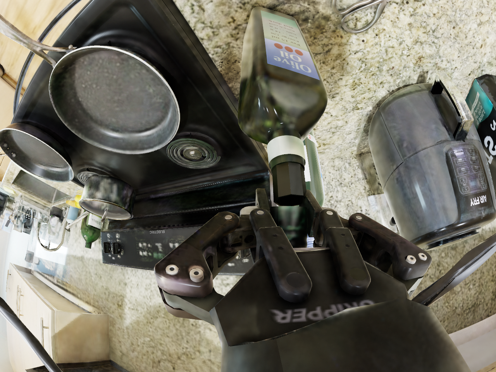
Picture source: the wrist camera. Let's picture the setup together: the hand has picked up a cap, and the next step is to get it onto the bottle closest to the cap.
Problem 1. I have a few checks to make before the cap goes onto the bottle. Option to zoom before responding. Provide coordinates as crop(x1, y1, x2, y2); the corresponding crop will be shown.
crop(250, 160, 350, 260)
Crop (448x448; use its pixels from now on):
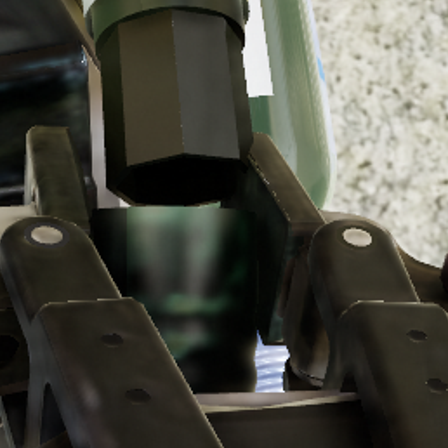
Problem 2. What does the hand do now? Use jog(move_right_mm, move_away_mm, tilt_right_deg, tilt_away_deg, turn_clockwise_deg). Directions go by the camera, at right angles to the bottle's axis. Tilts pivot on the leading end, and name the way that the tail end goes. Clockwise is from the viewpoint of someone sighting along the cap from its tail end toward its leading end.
jog(3.5, 3.8, 4, -14, 0)
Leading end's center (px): [162, 215]
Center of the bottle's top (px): [181, 183]
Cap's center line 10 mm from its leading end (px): [162, 278]
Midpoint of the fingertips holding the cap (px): [144, 180]
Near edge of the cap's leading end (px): [159, 205]
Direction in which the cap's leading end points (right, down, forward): [0.03, -0.98, 0.20]
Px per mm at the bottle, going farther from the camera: 2.2
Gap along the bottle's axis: 7 mm
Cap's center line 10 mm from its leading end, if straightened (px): [166, 275]
